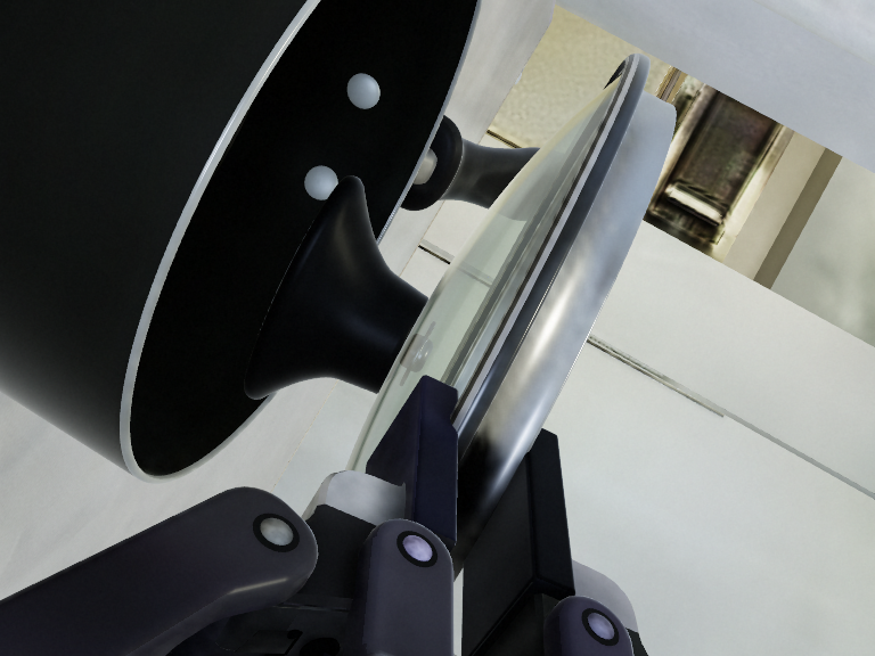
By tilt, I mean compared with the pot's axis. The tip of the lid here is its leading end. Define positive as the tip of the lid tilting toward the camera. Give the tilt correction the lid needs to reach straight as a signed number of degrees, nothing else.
-5

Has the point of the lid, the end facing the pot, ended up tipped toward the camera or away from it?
Toward the camera

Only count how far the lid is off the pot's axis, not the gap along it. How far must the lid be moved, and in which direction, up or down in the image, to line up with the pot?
23.3 mm up

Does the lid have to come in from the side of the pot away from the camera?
No

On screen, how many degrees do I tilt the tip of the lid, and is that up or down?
2°, up

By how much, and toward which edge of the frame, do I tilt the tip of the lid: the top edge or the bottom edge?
2° toward the top edge
